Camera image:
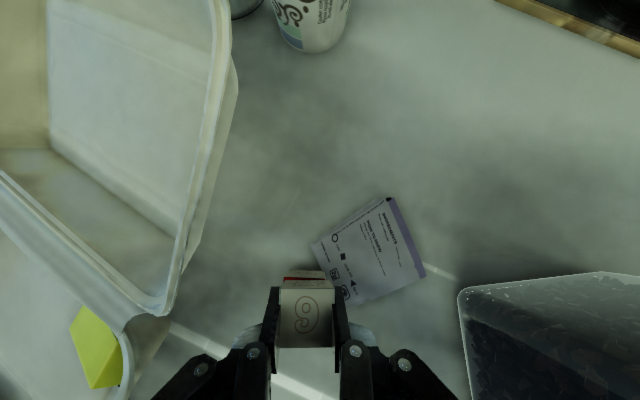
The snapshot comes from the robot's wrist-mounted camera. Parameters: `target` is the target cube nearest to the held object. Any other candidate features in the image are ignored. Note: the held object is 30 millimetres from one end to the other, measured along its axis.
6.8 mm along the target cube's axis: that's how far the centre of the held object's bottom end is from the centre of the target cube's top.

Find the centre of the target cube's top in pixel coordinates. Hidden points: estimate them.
[303, 300]
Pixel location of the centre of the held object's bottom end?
[307, 303]
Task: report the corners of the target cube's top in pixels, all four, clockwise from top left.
[283, 276], [325, 278], [324, 324], [280, 322]
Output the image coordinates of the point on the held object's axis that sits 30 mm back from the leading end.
[306, 317]
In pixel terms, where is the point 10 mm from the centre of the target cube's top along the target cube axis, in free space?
[302, 304]
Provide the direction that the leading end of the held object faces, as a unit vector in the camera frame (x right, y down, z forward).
[-0.04, 0.19, 0.98]
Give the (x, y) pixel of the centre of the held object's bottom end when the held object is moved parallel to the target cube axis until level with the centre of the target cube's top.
[307, 300]
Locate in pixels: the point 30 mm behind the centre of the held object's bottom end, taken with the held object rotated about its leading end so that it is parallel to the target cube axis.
[304, 321]
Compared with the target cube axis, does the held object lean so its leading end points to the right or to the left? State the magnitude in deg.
Left, 1.1°
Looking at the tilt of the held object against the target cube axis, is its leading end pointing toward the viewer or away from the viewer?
Away
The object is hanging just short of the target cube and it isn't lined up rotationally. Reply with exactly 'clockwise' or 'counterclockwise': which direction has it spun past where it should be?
counterclockwise
